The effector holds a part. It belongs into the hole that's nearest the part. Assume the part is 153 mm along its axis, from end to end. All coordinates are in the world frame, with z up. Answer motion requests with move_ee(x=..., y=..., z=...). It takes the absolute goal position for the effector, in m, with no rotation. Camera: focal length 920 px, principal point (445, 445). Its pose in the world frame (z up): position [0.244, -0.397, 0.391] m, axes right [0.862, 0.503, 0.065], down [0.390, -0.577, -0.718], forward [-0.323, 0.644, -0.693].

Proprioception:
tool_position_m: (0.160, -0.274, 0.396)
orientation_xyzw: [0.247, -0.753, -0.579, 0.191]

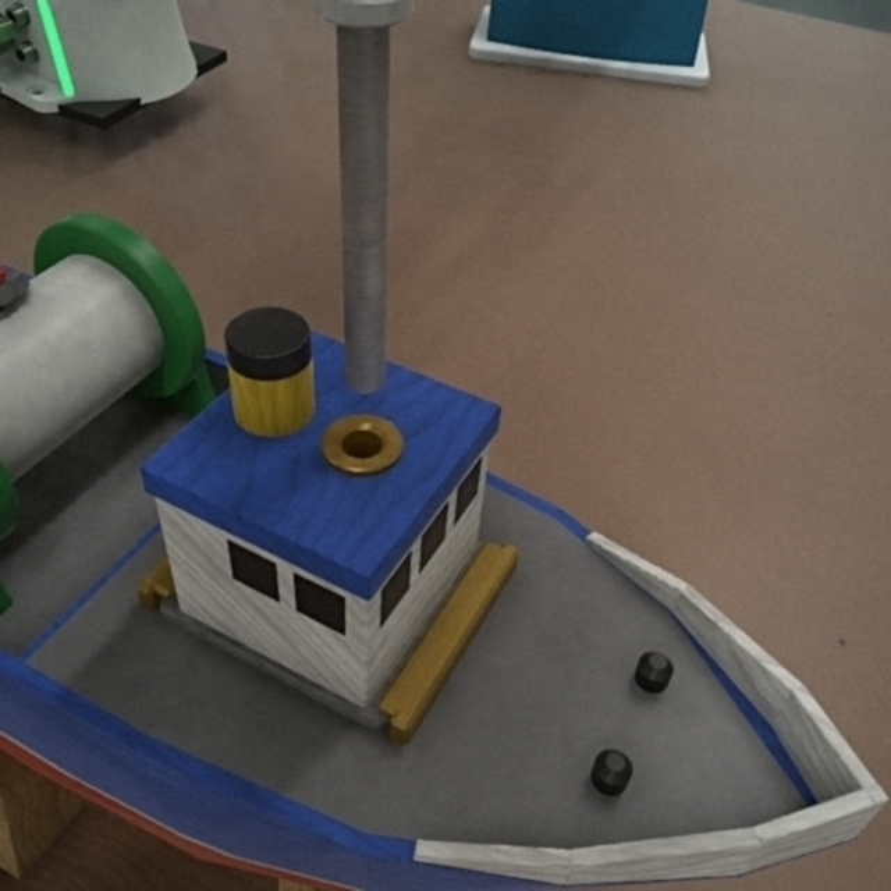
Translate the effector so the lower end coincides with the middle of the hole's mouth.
move_ee(x=0.162, y=-0.278, z=0.386)
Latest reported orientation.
[0.247, -0.753, -0.579, 0.191]
